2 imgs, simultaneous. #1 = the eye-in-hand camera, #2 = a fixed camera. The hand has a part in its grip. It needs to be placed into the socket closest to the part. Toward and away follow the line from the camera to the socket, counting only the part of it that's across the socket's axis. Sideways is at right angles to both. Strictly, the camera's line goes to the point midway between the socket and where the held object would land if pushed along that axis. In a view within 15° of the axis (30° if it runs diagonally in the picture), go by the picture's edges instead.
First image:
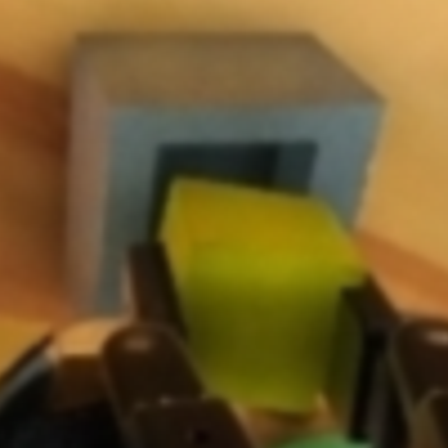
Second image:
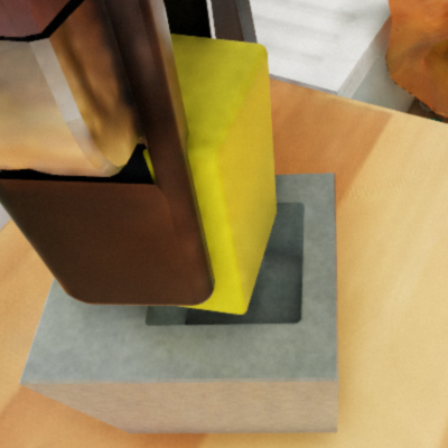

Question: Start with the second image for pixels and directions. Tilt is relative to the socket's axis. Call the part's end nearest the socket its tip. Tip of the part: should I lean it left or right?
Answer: Right.
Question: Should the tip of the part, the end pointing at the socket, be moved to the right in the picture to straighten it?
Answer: Yes
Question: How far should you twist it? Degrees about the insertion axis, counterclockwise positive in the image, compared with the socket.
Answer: +8
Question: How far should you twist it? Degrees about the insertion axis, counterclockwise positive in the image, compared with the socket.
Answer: +8
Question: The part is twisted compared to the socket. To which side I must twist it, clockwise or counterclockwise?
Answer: Counterclockwise
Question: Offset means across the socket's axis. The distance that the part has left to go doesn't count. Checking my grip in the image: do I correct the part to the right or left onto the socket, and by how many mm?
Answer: Right, 6.2 mm
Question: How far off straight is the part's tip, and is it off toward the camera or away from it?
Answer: 5°, toward the camera
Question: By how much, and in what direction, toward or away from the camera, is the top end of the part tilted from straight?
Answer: 5° away from the camera
